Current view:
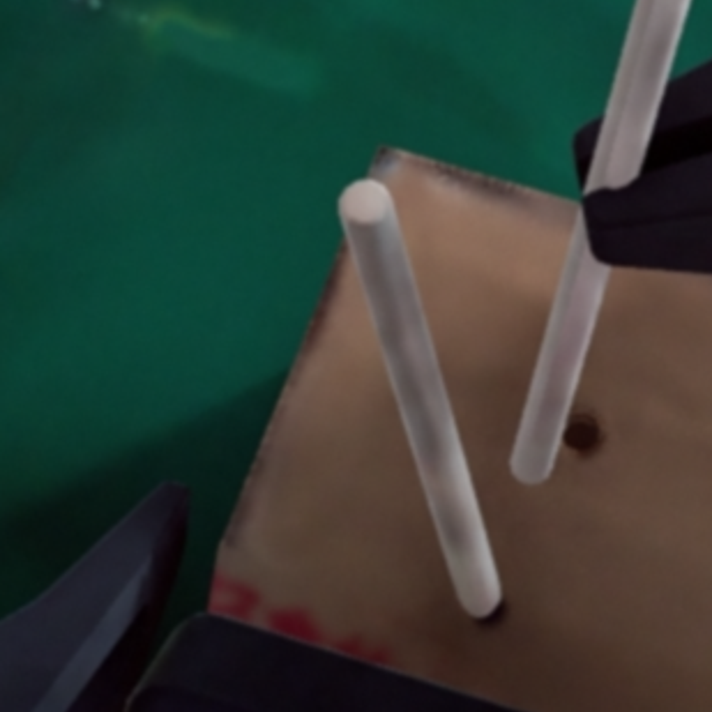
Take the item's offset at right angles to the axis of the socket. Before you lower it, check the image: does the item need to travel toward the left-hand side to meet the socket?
No
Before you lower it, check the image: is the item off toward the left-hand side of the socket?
Yes
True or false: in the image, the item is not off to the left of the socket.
False
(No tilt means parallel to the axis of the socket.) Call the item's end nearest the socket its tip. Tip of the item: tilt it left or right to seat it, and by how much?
Right by 5°
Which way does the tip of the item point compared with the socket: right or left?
Left
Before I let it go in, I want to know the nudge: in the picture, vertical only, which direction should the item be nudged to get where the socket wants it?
Up
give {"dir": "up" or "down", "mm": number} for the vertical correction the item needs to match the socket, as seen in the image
{"dir": "up", "mm": 7}
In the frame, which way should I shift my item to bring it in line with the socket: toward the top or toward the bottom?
top
